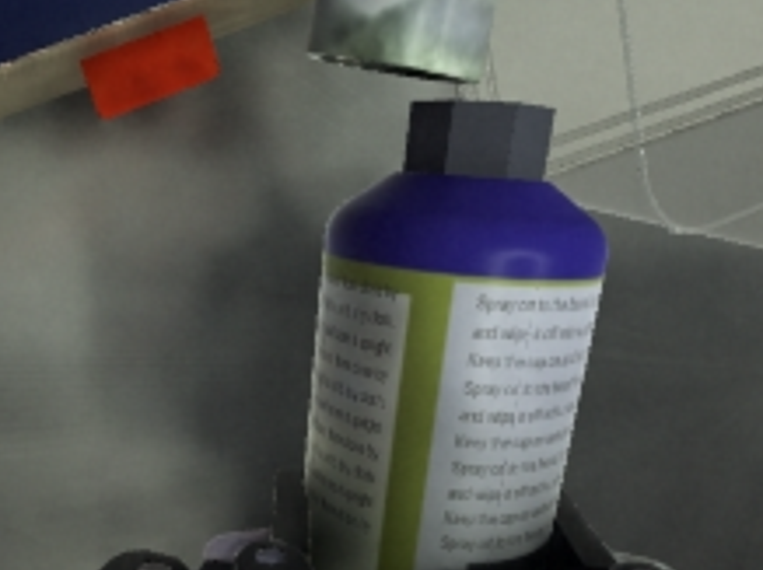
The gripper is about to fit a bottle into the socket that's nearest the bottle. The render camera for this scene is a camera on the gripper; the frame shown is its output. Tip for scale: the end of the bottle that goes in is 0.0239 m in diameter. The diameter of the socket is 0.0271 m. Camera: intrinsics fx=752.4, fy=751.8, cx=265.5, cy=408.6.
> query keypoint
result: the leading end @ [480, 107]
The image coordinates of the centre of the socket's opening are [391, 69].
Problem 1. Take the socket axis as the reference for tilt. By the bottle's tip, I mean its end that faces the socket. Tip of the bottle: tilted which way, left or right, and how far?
6° to the left
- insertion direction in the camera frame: [0.15, -0.91, -0.38]
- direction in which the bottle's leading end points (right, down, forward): [0.06, -0.95, -0.31]
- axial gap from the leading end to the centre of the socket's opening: 0.37 cm
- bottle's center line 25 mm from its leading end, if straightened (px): [445, 248]
